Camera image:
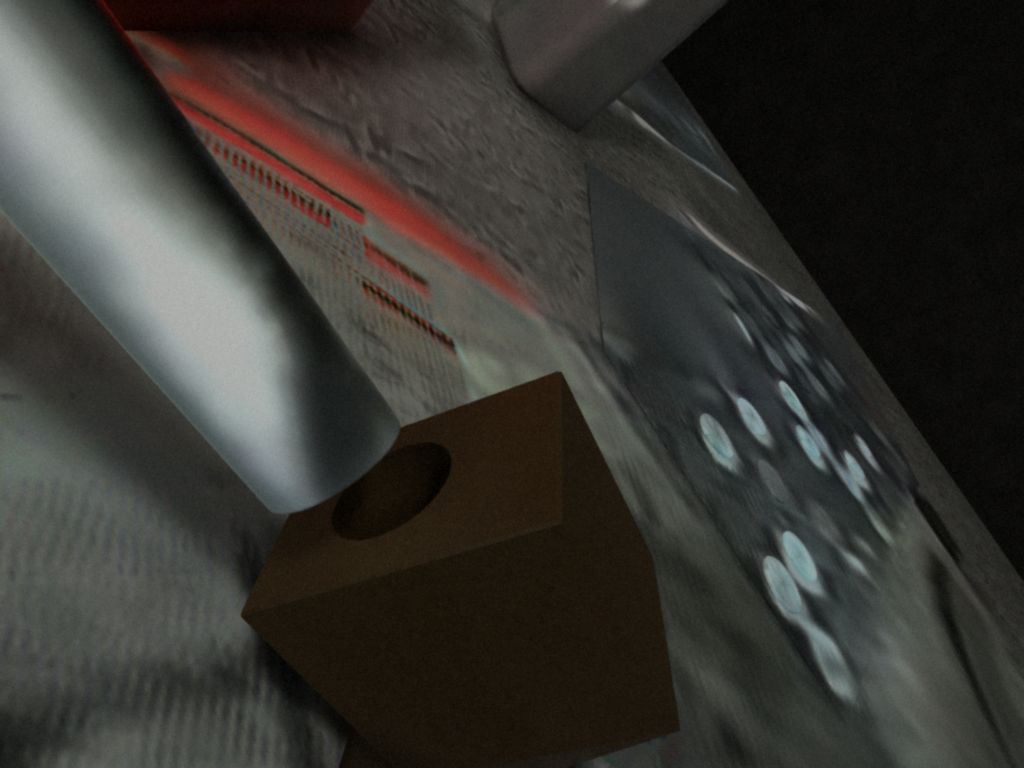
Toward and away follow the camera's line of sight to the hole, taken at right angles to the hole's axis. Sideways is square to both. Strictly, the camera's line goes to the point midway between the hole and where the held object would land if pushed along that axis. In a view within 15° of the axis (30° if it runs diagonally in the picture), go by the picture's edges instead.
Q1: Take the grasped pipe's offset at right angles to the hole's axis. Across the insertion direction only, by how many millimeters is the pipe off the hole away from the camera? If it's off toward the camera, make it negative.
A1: -11 mm
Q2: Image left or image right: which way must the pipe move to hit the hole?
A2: Image right
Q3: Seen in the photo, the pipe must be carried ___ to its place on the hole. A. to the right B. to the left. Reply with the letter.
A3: A
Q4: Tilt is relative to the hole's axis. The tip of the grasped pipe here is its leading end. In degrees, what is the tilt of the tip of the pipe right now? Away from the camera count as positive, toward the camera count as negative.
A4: -2.2°
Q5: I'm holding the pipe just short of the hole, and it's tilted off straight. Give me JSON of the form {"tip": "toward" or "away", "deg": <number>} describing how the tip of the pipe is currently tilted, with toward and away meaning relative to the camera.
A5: {"tip": "toward", "deg": 2.2}
